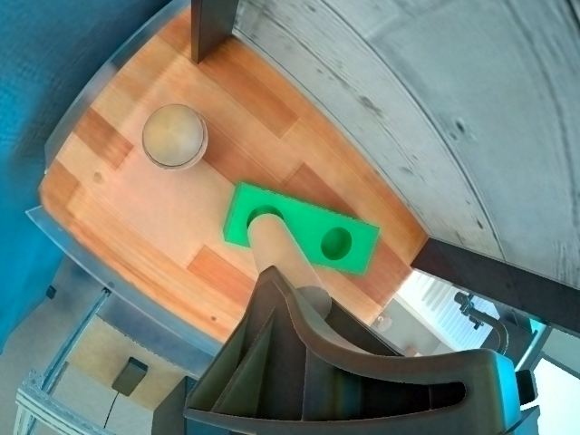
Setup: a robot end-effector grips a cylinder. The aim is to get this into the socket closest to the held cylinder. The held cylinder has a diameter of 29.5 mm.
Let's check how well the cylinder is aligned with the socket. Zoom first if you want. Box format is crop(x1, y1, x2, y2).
crop(200, 190, 310, 300)
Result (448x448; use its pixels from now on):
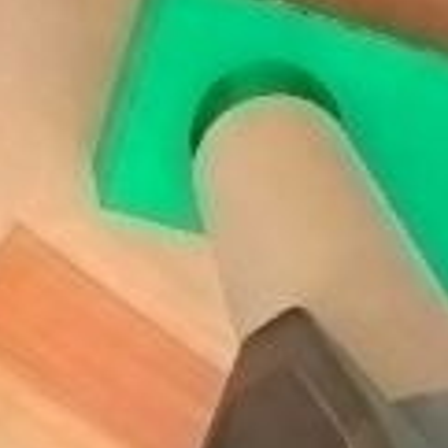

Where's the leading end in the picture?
(272, 170)

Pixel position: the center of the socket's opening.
(267, 138)

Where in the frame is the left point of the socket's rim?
(189, 142)

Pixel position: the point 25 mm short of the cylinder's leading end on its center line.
(300, 233)

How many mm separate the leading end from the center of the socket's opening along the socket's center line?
Can't tell exactly at this size: probably 0 to 22 mm. A closer look would settle it.

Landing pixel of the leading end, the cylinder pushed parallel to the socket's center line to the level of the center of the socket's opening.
(260, 157)

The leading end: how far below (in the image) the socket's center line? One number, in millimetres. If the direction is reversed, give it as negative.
3.7

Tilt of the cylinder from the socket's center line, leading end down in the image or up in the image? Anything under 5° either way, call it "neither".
Up

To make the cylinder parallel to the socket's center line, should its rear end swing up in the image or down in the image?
Up
